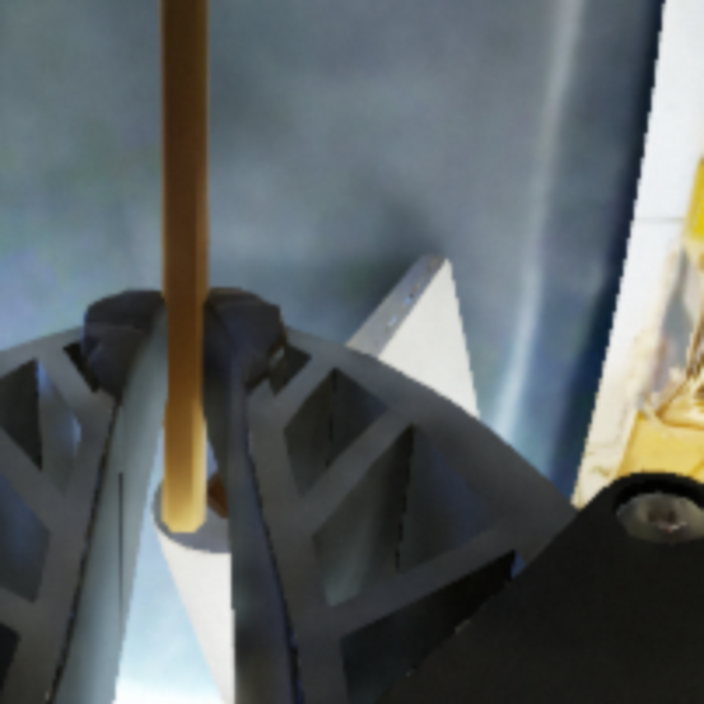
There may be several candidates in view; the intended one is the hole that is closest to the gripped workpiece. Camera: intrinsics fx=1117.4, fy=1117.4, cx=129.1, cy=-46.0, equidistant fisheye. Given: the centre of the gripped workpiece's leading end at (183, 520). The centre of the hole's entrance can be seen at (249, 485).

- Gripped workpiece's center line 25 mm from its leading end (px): (185, 342)
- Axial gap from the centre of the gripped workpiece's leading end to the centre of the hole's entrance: 0.28 cm
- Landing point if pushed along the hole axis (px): (190, 537)
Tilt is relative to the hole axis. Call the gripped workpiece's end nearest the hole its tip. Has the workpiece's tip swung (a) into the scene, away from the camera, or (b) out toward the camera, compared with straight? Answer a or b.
a
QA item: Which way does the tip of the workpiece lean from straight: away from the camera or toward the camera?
The tip leans 3° away from the camera.
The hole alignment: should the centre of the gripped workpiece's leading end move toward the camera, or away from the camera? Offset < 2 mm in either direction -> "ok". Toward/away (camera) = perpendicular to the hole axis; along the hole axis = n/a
Away
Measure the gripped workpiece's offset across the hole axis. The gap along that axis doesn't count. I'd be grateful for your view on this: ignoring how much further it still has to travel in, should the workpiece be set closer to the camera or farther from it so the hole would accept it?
farther
